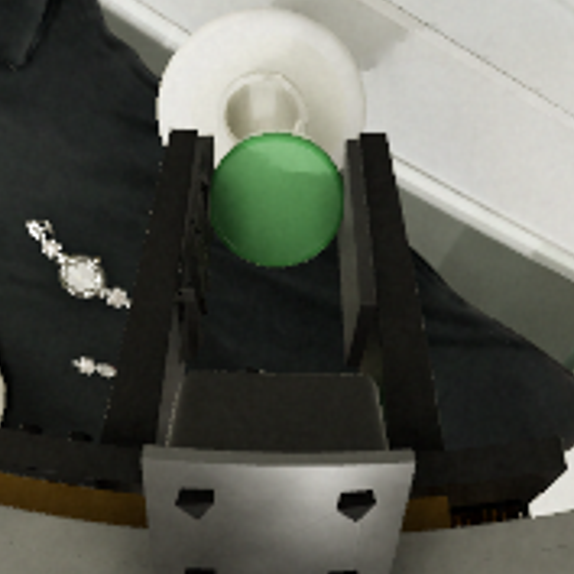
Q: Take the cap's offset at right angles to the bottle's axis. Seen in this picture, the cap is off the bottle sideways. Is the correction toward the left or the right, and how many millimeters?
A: Toward the left, 4 mm
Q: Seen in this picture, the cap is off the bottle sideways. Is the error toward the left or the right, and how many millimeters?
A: Toward the right, 4 mm
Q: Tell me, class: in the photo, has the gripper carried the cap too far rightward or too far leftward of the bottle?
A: It has carried it too far rightward.
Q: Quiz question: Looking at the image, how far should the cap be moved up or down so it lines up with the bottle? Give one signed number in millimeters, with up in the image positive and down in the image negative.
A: +16 mm
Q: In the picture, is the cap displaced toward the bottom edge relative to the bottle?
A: Yes
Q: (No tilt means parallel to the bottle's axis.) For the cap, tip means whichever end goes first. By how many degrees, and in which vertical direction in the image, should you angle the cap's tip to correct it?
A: 6° up
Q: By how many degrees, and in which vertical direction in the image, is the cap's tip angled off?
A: 6° down
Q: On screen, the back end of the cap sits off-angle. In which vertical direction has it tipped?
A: Up
